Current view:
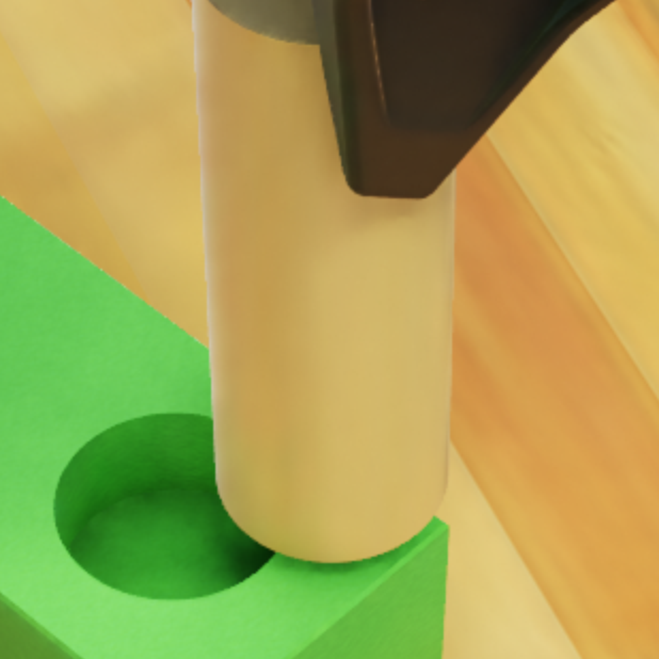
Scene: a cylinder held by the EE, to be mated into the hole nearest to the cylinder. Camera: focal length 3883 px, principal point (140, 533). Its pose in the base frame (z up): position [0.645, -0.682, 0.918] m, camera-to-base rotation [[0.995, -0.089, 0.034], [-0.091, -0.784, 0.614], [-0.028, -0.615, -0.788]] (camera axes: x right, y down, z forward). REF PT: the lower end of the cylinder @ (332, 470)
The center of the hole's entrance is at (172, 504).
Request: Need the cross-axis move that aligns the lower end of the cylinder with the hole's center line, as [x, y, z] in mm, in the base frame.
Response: [-20.5, -1.2, 0.0]
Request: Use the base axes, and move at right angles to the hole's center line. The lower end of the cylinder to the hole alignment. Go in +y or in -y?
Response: -y
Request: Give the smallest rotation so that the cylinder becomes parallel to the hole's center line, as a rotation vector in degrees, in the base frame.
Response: [0, 1, 0]
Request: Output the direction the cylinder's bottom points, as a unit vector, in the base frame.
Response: [0.02, 0.00, -1.00]
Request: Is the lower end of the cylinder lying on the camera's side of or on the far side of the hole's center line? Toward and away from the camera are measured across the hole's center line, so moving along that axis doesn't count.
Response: Far side
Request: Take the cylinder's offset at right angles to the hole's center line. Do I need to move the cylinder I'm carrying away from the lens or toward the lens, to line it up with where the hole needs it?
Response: I need to move it toward the lens.
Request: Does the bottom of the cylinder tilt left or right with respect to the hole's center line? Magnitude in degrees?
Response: Right, 1 degree
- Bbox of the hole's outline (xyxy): [53, 412, 292, 600]
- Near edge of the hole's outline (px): (172, 600)
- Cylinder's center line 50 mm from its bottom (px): (328, 201)
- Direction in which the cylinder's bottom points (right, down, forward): [0.05, 0.62, 0.79]
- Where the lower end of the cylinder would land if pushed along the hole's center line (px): (332, 482)
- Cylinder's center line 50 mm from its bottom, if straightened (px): (336, 201)
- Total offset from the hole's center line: 20.5 mm
